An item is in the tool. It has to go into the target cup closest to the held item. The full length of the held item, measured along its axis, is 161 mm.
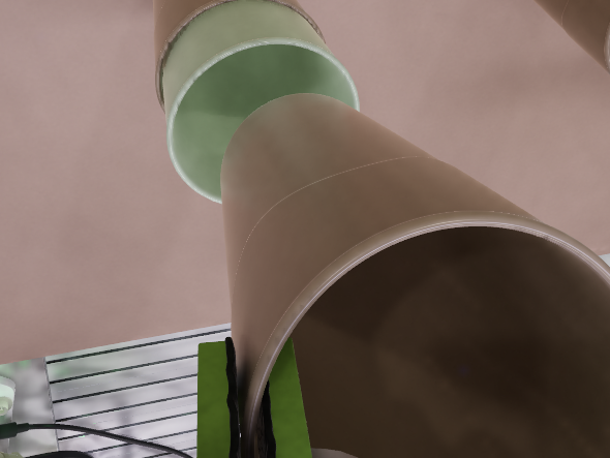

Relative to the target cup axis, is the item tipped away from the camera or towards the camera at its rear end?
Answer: towards
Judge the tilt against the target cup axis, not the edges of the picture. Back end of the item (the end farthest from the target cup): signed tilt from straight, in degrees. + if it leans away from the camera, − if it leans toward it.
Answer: -19°
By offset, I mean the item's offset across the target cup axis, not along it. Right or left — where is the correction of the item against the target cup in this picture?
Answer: Left
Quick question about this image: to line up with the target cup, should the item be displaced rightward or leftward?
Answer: It should be displaced leftward.
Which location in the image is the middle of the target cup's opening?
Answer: (266, 127)
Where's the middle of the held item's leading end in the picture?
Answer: (301, 173)
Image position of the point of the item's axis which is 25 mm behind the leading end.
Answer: (315, 194)
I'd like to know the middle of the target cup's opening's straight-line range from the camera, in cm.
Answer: 35.2 cm
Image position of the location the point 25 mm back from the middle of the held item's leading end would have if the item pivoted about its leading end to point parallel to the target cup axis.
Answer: (318, 214)
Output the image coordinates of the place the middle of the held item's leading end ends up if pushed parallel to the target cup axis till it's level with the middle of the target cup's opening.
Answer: (279, 121)
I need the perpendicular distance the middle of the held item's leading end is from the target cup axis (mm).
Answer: 6.7
